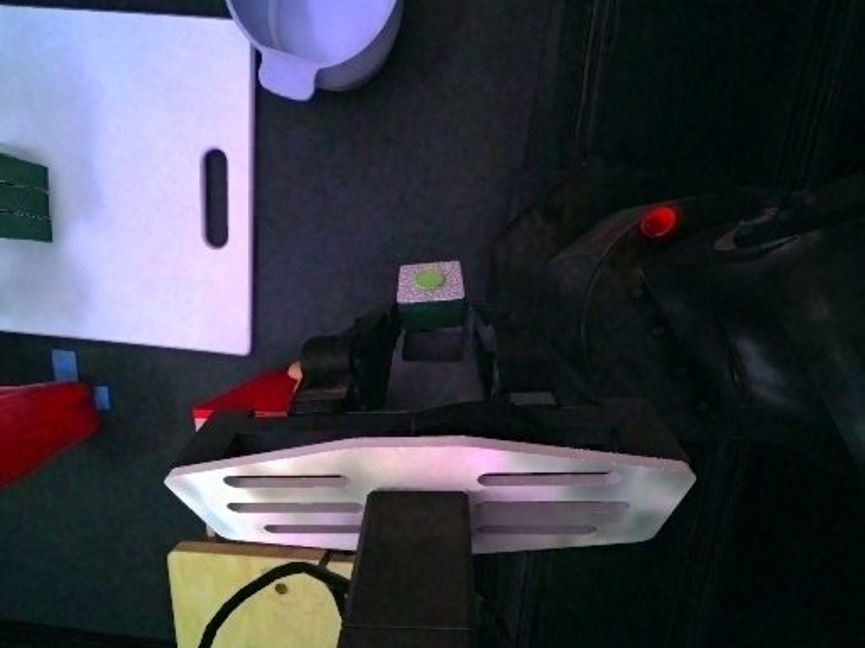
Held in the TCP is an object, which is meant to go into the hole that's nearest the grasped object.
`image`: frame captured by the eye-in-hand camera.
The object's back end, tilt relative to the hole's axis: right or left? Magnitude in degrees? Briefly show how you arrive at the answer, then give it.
Leading end at [433, 308]
20 mm back along its center line: [430, 282]
If it were straight, that would be at [432, 281]
The difference has a component of 1.9 px left
At about 1.73 px/mm, that's 1.9 / 1.73 = 1.1 mm
Its back end leans asin(1.1 / 20) = 3° that way, so its leading end points right
So: 3 deg left
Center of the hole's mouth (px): [433, 338]
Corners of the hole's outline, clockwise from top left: [406, 318], [462, 318], [464, 362], [400, 361]
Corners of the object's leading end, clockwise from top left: [405, 292], [460, 287], [466, 326], [402, 332]
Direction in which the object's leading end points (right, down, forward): [0.09, 0.73, 0.68]
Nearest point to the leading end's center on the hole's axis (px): [432, 305]
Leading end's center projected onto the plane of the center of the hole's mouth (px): [434, 341]
